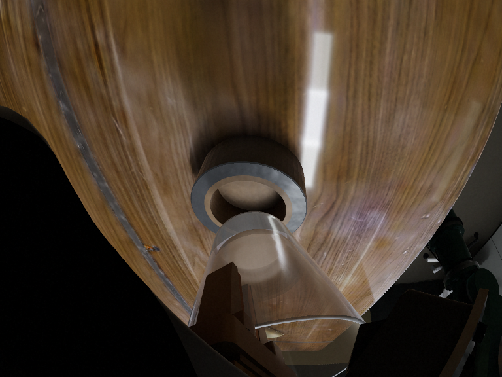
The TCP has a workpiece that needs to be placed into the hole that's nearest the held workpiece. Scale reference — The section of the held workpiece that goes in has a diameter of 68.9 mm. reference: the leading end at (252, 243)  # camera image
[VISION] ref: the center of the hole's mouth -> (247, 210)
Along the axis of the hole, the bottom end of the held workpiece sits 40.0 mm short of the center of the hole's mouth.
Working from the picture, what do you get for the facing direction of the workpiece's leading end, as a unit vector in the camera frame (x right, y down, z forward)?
[-0.11, -0.40, 0.91]

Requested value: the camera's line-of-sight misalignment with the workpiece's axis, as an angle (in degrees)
37.4 degrees

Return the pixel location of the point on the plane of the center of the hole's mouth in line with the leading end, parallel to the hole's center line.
(256, 206)

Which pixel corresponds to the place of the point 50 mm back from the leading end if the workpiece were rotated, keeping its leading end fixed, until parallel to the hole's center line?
(244, 302)

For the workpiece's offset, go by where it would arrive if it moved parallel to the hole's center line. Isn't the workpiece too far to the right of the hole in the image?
Yes

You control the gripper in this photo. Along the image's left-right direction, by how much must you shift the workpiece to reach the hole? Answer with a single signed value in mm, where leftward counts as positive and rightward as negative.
+7 mm

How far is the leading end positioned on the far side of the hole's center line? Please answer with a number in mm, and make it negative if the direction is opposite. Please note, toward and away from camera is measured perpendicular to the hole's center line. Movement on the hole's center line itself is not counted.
-6

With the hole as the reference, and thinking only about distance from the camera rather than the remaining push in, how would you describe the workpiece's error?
Closer to the camera than the target

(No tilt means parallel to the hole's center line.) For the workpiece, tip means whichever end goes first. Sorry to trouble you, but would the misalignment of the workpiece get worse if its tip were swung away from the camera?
Yes

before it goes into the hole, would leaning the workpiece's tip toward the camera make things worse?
no

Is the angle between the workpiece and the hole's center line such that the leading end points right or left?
Left

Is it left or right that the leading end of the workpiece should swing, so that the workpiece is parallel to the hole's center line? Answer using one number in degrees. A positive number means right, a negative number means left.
10.3
